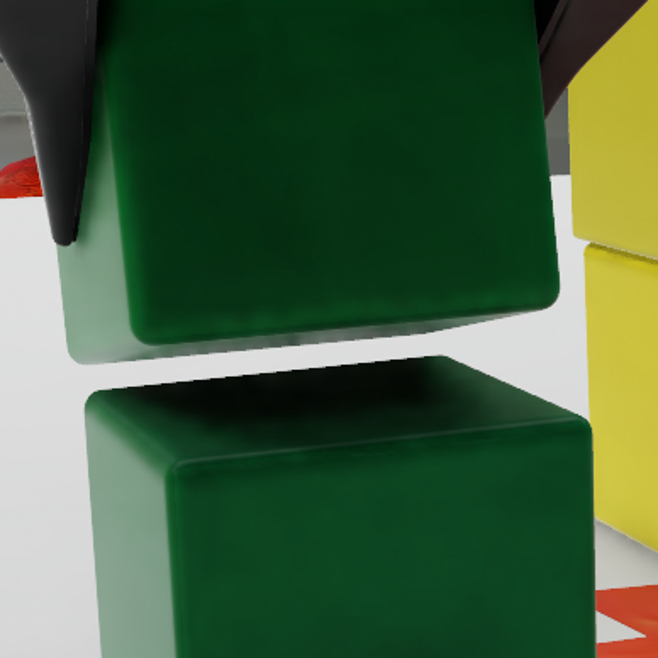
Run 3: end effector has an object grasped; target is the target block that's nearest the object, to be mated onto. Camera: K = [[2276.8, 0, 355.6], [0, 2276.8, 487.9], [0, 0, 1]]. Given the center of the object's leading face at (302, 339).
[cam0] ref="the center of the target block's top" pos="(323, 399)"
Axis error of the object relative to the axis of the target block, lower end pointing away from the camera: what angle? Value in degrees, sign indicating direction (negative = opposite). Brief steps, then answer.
If it were straight, the object would be seen about 80° from end-on
It's seen about 92° from end-on
Its tail end leans 92 - 80 = 12° further from the camera, so its lower end points nearer to the camera
So: -12
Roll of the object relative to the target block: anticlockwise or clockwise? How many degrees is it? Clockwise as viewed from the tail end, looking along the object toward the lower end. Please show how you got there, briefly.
Across its lower end, its midline runs from (100, 358) to (495, 321)
Matched to the target block, that would run from (100, 358) to (494, 321)
So it's rolled about 1° clockwise
So: 1° clockwise
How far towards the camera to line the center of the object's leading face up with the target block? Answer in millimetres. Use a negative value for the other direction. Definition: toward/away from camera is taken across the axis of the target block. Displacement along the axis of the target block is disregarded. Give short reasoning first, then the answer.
Lower end at (302, 339), target block at (323, 399)
Gap along the axis ≈ 6.5 mm
Pushed straight on, it lands at (305, 392)
Its miss has a component of 8.2 px further from the camera
Scale that way ≈ 1.6 px/mm
Offset = 8.2 / 1.6 = 5.1 mm
So: +5.1
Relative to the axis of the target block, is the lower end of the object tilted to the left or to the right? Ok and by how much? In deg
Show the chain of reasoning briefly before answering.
Lower end at (302, 339)
30 mm back along its center line: (277, 90)
If it were straight, that would be at (287, 87)
The difference has a component of 11.1 px to the left
At about 8.41 px/mm, that's 11.1 / 8.41 = 1.3 mm
Its tail end leans asin(1.3 / 30) = 2° that way, so its lower end points to the right
So: 2° right
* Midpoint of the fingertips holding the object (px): (258, 191)
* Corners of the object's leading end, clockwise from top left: (68, 367), (137, 346), (567, 307), (434, 333)
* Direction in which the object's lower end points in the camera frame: [0.10, 0.99, 0.03]
